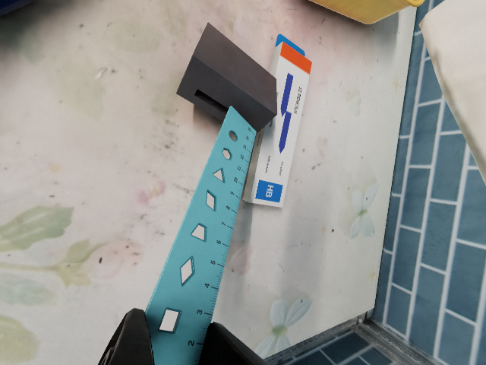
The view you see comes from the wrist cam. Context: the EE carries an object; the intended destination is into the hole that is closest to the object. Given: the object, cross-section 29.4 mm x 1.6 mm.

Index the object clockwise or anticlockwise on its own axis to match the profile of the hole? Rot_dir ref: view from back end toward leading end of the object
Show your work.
Across its leading end, its midline runs from (230, 105) to (255, 132)
Matched to the hole, that would run from (228, 107) to (258, 130)
So it's rolled about 11° clockwise
=> anticlockwise
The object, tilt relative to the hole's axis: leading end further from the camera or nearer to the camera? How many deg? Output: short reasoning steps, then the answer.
If it were straight, the object would be seen about 39° from end-on
It's seen about 37° from end-on
Its back end leans 39 - 37 = 2° nearer to the camera, so its leading end points further from the camera
=> further, 2°
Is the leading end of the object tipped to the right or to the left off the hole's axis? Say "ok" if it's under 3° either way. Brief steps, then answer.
Leading end at (243, 119)
50 mm back along its center line: (228, 167)
If it were straight, that would be at (237, 171)
The difference has a component of 9.7 px to the left
At about 1.58 px/mm, that's 9.7 / 1.58 = 6.1 mm
Its back end leans asin(6.1 / 50) = 7° that way, so its leading end points to the right
=> right
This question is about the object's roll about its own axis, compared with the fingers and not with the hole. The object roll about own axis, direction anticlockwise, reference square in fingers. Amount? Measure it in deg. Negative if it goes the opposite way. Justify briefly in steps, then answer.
Across its leading end, its midline runs from (230, 105) to (255, 132)
Square in the fingers, that would run from (228, 107) to (258, 130)
So it's rolled about 10° clockwise
=> -10
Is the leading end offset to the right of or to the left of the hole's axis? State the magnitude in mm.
right, 23.8 mm
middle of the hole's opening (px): (215, 104)
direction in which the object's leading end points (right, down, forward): [0.19, -0.80, 0.57]
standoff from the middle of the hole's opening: 11.0 mm
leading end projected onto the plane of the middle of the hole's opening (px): (244, 110)
